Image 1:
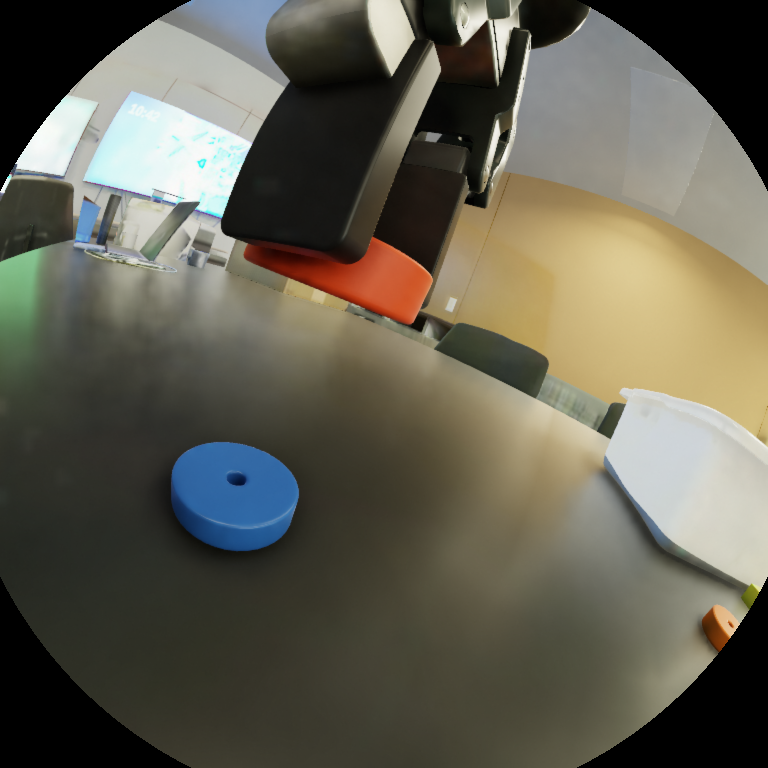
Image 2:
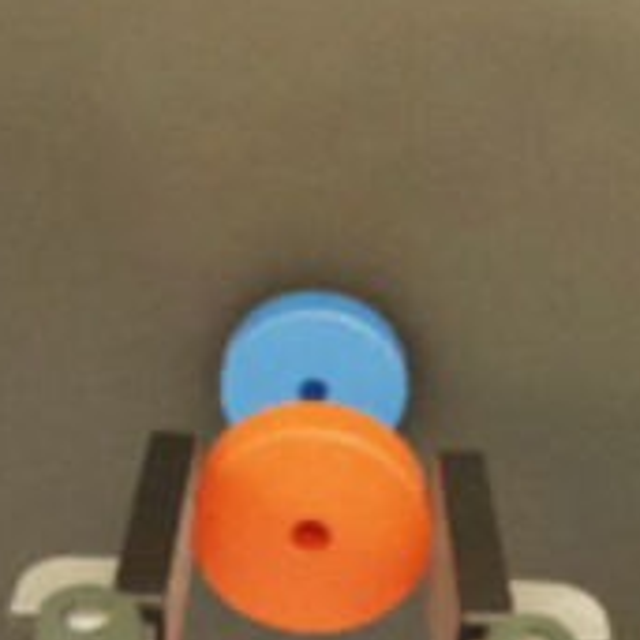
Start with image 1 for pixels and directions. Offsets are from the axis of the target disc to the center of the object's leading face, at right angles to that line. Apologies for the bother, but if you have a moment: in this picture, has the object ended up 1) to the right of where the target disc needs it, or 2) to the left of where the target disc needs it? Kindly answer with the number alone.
1

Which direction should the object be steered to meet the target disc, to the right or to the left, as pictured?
It should be steered to the left.

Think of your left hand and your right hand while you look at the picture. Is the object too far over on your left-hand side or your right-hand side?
It's too far over on the right-hand side.

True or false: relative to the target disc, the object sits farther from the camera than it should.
False
